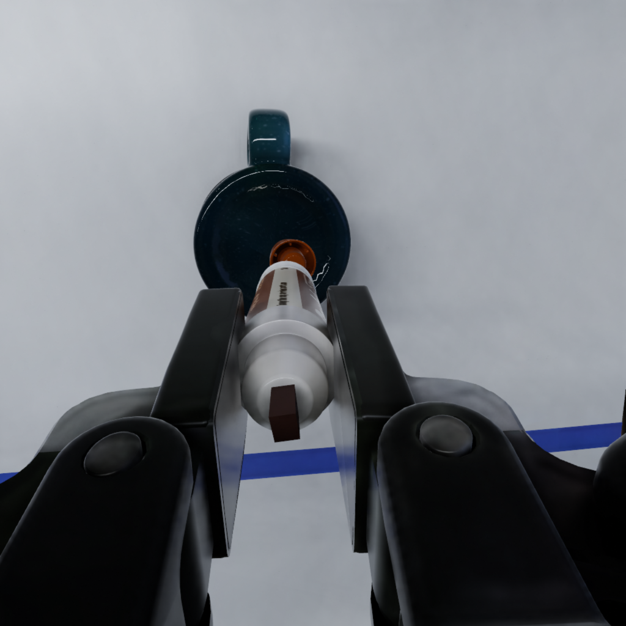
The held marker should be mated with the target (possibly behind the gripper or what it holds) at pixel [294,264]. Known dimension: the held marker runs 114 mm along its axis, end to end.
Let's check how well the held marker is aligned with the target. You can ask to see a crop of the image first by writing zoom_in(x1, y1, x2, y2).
zoom_in(230, 220, 340, 330)
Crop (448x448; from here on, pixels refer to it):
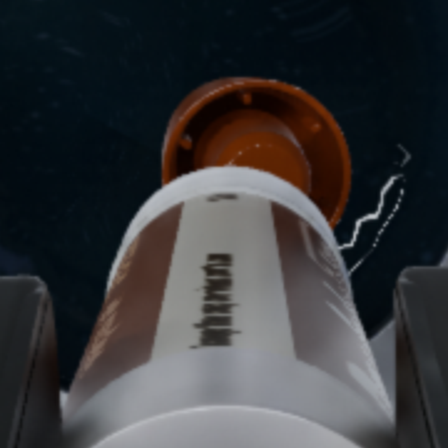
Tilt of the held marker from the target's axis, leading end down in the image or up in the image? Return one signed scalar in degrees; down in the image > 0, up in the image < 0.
2
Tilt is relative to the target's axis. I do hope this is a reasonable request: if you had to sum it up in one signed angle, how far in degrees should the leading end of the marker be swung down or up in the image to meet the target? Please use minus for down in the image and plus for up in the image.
+2°
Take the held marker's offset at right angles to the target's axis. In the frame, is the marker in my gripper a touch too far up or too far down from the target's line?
down
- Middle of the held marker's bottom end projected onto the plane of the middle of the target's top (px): (201, 229)
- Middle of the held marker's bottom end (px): (229, 278)
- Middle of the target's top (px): (263, 182)
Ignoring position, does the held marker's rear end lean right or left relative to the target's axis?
Left
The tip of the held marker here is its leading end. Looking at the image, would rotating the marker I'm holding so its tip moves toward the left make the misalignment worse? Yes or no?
No
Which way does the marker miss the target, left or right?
left
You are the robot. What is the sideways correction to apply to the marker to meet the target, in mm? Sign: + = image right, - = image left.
+6 mm
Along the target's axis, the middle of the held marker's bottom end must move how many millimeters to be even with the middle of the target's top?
Hard to tell from nearly end-on: roughly 17 to 37 mm. A look from the side would settle it.
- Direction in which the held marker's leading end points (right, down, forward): [-0.05, -0.19, 0.98]
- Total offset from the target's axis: 7 mm
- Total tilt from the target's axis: 6 degrees
